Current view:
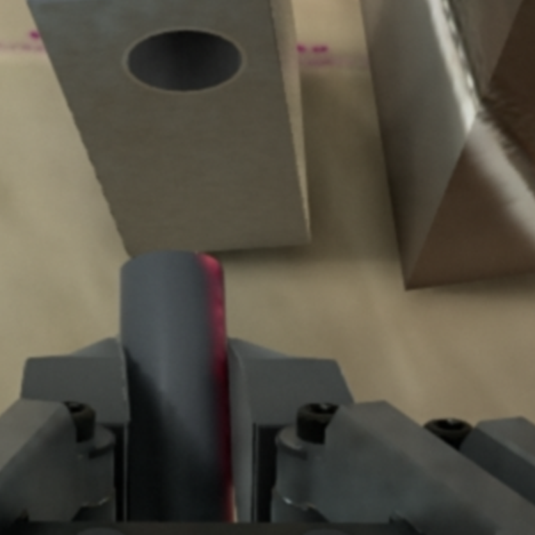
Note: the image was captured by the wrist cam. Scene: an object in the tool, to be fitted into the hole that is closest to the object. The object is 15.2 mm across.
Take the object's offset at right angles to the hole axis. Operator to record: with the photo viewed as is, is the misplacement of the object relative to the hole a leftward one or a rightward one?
Leftward

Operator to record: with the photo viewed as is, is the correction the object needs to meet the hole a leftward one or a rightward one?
Rightward

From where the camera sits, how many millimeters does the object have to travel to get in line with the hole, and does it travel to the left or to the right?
3 mm, to the right
